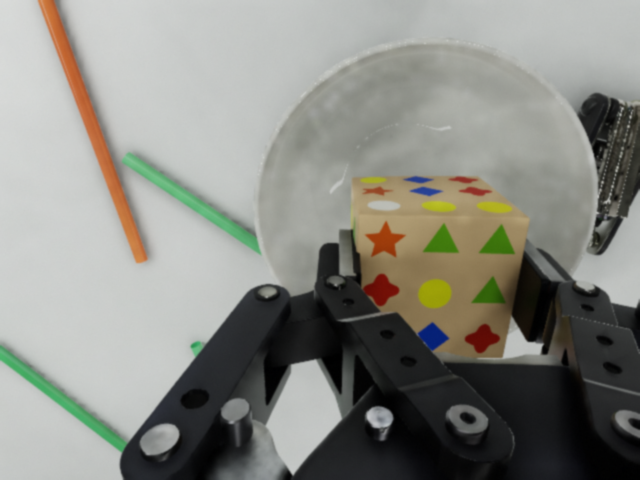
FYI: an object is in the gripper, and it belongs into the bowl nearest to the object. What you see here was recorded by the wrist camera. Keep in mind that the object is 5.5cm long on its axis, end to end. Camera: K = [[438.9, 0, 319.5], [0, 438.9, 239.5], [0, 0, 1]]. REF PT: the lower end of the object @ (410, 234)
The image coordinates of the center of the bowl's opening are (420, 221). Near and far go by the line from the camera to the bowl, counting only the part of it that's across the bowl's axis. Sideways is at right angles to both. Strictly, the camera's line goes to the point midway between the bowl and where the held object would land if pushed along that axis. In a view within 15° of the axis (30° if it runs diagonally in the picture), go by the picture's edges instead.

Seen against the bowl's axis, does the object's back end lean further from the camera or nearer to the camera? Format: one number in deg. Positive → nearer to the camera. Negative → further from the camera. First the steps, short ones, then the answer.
If it were straight, the object would be seen about 23° from end-on
It's seen about 23° from end-on
Its back end leans 23 - 23 = 0°
Answer: 0
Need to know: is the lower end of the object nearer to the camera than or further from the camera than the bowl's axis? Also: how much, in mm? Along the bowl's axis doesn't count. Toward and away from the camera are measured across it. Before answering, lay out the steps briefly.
Leading end at (410, 234), bowl at (420, 221)
Gap along the axis ≈ 4.4 mm
Pushed straight in, it lands at (409, 230)
Its miss has a component of 4.4 px further from the camera
Scale that way ≈ 2.02 px/mm
Offset = 4.4 / 2.02 = 2.2 mm
Answer: further, 2.2 mm
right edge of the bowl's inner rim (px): (587, 154)
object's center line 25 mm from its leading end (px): (419, 256)
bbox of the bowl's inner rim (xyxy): [260, 46, 589, 354]
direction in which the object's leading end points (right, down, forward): [0.05, -0.37, 0.93]
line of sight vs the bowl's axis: 22°
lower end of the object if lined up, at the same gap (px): (421, 224)
